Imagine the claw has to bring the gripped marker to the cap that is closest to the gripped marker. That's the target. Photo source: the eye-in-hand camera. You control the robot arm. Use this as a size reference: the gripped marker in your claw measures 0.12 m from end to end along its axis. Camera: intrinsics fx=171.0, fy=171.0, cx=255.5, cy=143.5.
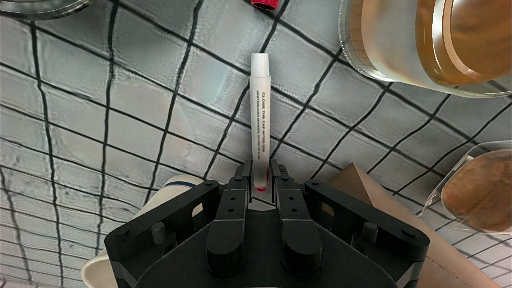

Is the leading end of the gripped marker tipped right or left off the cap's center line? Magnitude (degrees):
12 deg left
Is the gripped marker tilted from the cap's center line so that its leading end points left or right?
Left
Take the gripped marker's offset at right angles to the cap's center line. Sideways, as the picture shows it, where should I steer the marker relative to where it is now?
Further left
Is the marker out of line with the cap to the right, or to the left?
right
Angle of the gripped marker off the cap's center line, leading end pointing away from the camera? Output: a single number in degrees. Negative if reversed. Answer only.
0
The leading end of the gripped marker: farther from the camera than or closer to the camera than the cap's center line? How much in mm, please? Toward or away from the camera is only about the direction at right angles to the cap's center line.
Hard to tell from this view: somewhere between 7.0 mm closer and 5.0 mm farther. I'd look again from closer, or from another side.
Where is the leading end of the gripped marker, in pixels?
(259, 53)
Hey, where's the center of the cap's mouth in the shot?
(264, 6)
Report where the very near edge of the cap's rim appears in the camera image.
(264, 3)
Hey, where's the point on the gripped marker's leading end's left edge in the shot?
(251, 53)
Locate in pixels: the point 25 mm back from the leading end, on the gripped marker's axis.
(260, 91)
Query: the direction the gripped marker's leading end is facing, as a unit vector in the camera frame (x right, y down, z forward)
[-0.02, -0.87, -0.49]
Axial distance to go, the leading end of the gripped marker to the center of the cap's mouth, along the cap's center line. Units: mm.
24.3 mm
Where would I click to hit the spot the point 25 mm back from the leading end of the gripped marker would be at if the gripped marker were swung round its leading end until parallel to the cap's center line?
(253, 91)
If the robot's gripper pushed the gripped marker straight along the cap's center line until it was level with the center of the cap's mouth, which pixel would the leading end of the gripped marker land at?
(267, 7)
